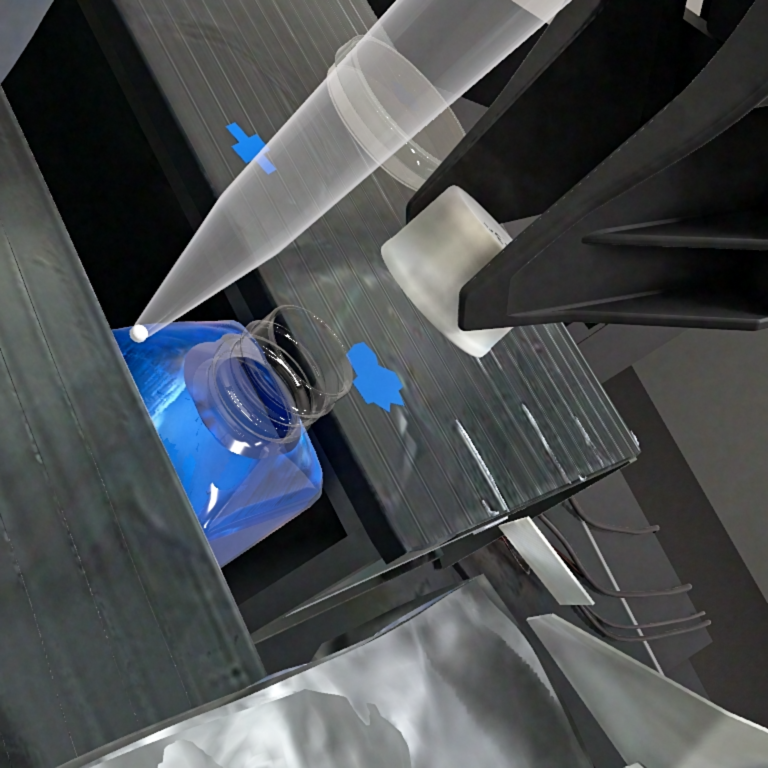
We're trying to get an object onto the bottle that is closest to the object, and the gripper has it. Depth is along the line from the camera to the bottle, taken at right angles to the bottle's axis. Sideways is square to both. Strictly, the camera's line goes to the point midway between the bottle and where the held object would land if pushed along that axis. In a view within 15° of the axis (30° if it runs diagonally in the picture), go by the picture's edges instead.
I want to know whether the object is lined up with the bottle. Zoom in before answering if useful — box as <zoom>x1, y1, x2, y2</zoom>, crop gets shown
<zoom>220, 230, 560, 570</zoom>
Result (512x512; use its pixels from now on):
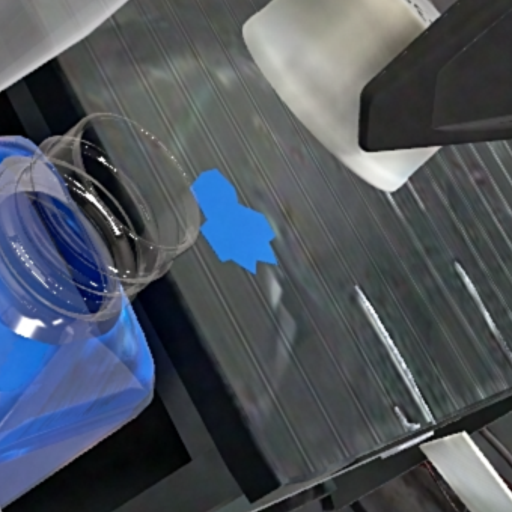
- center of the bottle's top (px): (140, 180)
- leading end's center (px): (319, 107)
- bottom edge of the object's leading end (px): (394, 190)
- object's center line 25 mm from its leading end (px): (423, 13)
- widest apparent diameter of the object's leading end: 224 px
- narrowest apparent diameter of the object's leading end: 45 px
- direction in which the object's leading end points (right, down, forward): [-0.71, 0.64, 0.30]
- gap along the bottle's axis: 44.8 mm
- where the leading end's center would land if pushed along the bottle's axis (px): (157, 234)
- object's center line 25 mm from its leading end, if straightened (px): (424, 25)

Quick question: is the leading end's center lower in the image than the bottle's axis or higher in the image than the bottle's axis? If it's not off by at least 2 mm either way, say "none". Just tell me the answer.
lower

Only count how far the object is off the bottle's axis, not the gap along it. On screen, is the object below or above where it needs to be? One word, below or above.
below

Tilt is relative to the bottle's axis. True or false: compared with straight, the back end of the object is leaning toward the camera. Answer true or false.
false

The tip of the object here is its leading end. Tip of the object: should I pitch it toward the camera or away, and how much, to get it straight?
Away, 14°

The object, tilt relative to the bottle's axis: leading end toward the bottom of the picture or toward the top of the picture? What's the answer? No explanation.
down

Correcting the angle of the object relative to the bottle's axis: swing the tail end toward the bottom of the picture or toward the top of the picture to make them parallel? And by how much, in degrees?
down, 4 deg

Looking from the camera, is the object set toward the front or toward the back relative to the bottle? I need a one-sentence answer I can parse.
It is set toward the front.

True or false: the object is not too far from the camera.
True
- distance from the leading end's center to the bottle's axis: 12.9 mm
